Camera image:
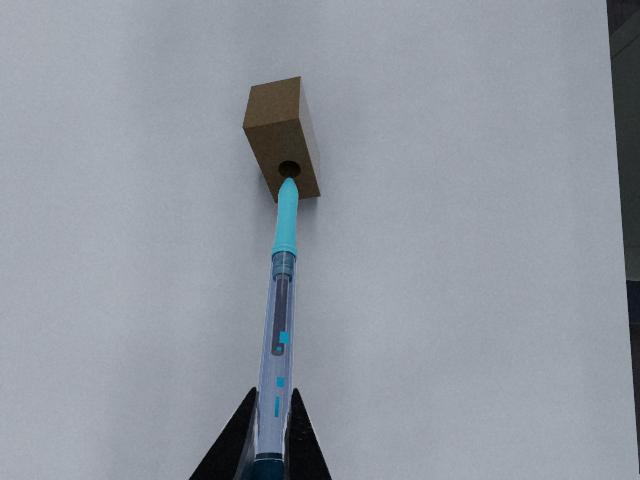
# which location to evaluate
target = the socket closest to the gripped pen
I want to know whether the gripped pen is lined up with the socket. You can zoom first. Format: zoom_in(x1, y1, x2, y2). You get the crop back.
zoom_in(240, 130, 340, 230)
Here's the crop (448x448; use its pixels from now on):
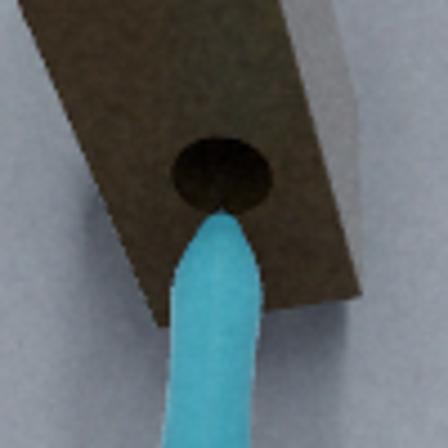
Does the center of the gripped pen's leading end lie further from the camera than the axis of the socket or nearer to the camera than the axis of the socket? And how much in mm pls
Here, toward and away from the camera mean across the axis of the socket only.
Further, 2 mm
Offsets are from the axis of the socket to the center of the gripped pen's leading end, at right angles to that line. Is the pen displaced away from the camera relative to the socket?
Yes
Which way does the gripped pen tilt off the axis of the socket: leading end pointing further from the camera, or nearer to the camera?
Further
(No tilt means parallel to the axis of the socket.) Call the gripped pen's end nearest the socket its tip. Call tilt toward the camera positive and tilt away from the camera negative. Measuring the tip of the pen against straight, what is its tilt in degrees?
-4°
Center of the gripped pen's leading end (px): (223, 200)
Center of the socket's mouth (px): (222, 177)
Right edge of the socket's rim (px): (272, 181)
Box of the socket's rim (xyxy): [171, 136, 272, 215]
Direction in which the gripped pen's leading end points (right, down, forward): [-0.02, -0.73, 0.68]
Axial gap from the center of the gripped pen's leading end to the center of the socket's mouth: 2 mm
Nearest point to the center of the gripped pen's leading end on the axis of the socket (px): (221, 186)
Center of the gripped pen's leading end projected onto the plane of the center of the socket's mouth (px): (224, 190)
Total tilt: 4°
